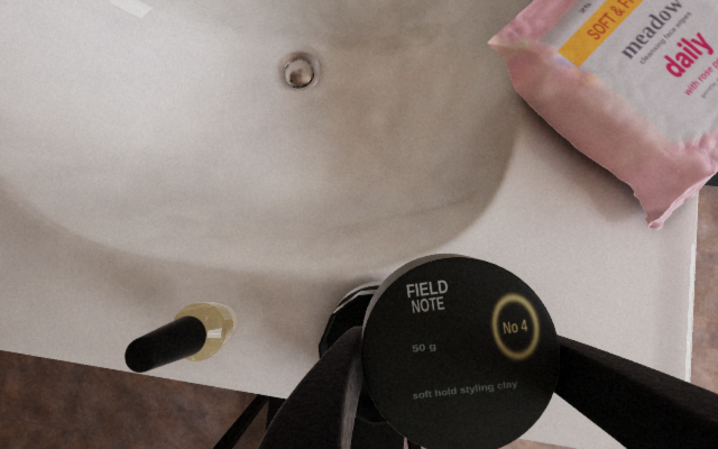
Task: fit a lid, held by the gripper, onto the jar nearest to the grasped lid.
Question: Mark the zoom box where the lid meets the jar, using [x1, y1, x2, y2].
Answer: [270, 59, 660, 449]
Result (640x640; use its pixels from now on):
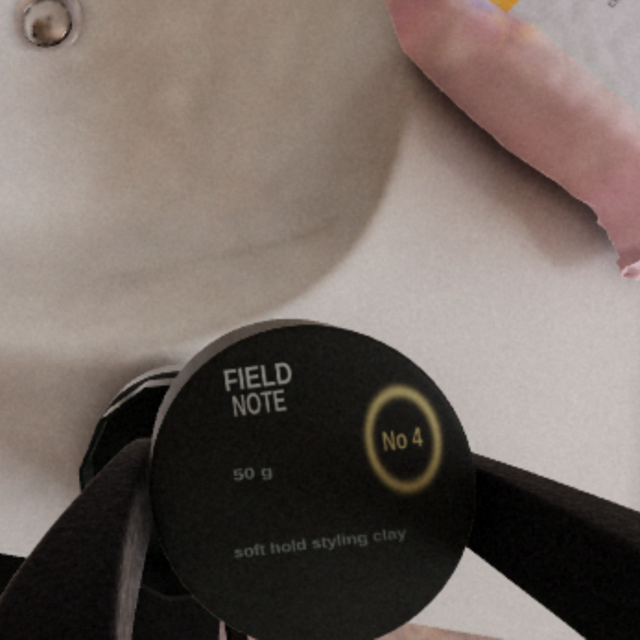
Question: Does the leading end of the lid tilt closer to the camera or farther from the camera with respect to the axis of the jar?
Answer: closer
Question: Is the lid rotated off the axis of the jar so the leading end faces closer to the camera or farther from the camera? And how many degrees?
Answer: closer, 4 degrees
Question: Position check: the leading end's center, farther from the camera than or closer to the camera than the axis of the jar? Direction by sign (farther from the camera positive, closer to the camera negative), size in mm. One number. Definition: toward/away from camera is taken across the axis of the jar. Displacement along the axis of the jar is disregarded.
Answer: -7.4
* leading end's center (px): [289, 456]
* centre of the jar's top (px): [182, 489]
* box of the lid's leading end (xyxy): [150, 318, 429, 596]
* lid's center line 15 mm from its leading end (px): [306, 480]
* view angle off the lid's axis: 24 degrees
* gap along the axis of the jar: 21.3 mm
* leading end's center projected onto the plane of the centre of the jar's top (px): [273, 436]
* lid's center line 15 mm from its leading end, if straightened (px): [303, 475]
